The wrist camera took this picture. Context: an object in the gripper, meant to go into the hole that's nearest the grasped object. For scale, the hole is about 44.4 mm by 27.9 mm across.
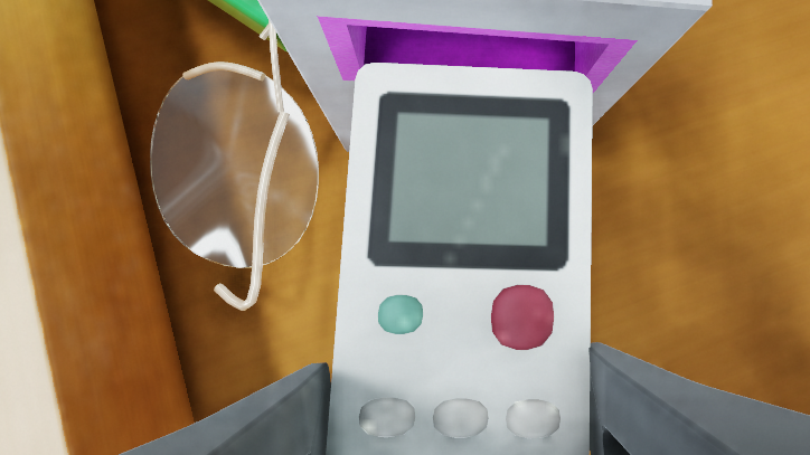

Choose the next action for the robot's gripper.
Twist the object 5° clockwise, as seen from its back end. Then guide it straight in.
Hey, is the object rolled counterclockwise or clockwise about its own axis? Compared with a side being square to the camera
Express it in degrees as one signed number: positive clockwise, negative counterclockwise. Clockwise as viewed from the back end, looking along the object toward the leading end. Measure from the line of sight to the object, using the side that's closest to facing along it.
-1
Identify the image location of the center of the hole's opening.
[475, 62]
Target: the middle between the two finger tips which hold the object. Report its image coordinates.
[460, 387]
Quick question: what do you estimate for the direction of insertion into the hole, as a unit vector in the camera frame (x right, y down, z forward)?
[0.02, -0.98, 0.22]
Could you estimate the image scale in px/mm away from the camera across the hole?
1.8
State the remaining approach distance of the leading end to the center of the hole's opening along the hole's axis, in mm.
5.2 mm
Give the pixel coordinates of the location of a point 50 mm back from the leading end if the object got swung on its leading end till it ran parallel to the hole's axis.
[466, 367]
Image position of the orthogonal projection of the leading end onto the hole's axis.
[474, 88]
